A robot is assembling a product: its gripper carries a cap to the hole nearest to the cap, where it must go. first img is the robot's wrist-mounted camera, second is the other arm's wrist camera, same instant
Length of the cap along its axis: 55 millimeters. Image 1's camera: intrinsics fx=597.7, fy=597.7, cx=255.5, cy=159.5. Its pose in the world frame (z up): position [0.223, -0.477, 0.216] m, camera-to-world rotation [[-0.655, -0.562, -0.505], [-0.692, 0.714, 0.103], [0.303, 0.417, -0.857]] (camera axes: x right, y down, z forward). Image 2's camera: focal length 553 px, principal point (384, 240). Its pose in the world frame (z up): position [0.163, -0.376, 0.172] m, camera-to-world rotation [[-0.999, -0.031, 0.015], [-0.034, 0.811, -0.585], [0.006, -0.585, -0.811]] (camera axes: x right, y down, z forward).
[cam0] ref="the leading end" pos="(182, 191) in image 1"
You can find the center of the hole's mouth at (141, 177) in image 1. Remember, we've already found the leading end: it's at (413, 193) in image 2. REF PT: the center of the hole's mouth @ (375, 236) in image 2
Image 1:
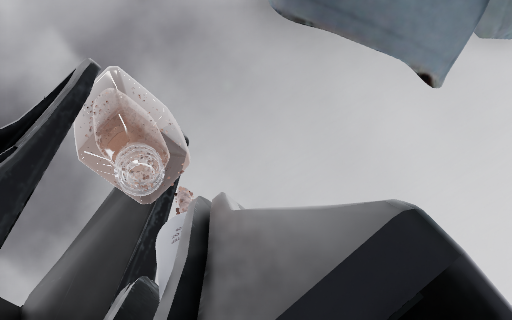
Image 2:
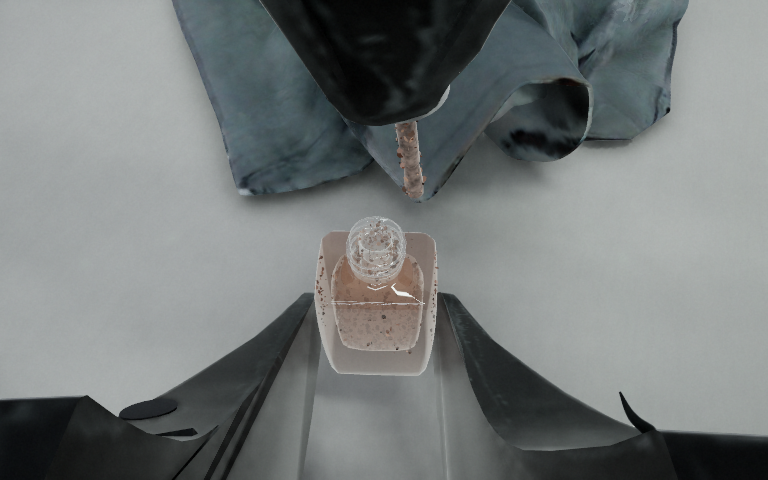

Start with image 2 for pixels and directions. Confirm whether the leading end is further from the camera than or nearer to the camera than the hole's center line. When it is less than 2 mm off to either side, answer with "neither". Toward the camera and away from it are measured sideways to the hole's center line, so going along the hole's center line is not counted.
further
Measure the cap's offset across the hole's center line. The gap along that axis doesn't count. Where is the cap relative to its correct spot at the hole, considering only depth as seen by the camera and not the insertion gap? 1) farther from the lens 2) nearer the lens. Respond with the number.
1
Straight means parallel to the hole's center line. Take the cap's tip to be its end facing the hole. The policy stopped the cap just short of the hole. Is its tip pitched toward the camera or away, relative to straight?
Its tip is pitched away from the camera.
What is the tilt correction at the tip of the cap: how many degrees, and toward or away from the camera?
2° toward the camera
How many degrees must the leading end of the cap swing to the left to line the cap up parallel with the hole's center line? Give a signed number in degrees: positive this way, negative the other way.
8
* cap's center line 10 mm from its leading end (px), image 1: (185, 209)
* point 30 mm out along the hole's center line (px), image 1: (161, 243)
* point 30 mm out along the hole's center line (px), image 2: (374, 119)
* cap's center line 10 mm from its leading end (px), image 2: (408, 157)
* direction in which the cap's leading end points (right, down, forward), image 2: [0.13, 0.56, 0.82]
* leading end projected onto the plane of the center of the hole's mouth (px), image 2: (411, 216)
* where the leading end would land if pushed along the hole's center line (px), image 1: (176, 178)
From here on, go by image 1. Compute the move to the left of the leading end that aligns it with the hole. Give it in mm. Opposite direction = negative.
8.0
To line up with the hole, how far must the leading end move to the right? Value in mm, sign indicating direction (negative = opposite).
-8.0
